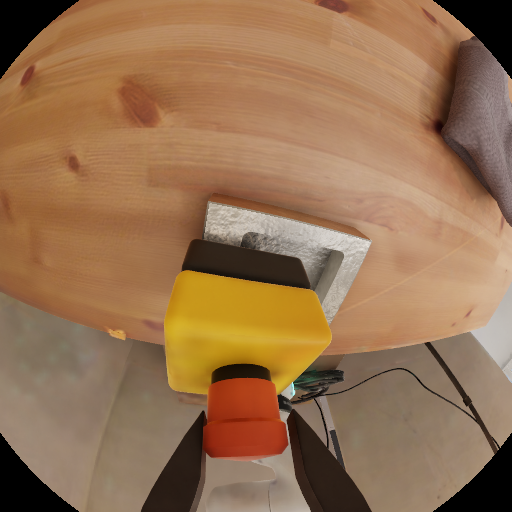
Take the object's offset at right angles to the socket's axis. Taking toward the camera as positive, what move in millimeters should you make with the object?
-11.8 mm
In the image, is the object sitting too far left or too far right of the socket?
Left
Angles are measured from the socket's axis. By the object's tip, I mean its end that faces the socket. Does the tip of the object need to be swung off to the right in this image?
No.
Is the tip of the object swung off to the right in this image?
Yes.
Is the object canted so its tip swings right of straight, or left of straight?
Right
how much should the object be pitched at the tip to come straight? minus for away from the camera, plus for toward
-8°
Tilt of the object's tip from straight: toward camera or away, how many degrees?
Toward, 8°
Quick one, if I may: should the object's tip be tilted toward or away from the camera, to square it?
Away
